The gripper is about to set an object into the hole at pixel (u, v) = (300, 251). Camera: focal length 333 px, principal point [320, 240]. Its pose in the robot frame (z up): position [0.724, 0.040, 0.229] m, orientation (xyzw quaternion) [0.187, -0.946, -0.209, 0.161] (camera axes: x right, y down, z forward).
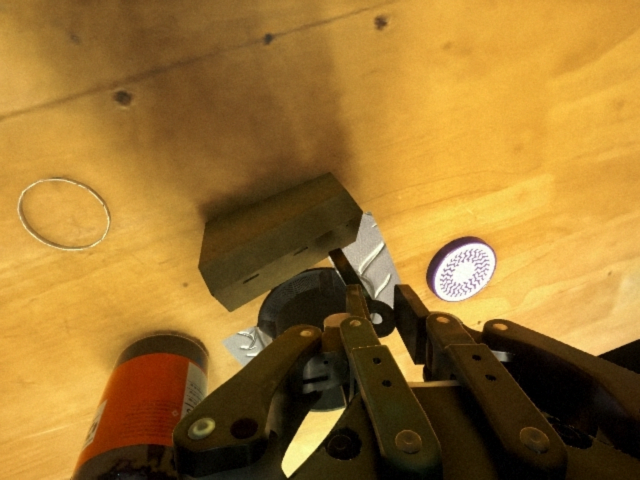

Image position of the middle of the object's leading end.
[333, 249]
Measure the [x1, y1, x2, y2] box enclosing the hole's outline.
[293, 246, 308, 256]
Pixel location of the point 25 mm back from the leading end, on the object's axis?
[354, 283]
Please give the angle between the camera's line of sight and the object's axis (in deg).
59.9
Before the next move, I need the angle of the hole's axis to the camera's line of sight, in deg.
69.2
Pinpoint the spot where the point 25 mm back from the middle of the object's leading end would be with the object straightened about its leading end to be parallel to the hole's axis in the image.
[357, 284]
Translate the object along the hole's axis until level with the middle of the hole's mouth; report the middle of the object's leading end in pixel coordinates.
[325, 237]
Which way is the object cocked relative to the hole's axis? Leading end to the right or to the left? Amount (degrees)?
2.8° right
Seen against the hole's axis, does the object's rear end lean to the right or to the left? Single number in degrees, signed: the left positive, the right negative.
+2.8
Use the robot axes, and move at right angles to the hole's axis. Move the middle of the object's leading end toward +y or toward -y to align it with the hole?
+y
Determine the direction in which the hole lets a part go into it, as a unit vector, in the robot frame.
[0.55, -0.32, -0.78]
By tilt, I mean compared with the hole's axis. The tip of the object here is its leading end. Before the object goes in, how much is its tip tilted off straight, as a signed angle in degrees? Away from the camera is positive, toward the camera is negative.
+12.1°
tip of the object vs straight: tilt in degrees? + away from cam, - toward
+12.1°
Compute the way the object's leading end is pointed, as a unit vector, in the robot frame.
[0.38, -0.24, -0.89]
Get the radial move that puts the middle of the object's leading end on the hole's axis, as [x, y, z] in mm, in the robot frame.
[11.6, 11.8, 3.3]
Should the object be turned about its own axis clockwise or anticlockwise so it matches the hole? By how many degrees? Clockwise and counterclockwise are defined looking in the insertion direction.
Unclear from this view: probably between 23.0° clockwise and 10.0° anticlockwise. I'd look again from closer, or from another side.
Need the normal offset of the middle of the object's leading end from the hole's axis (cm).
1.69
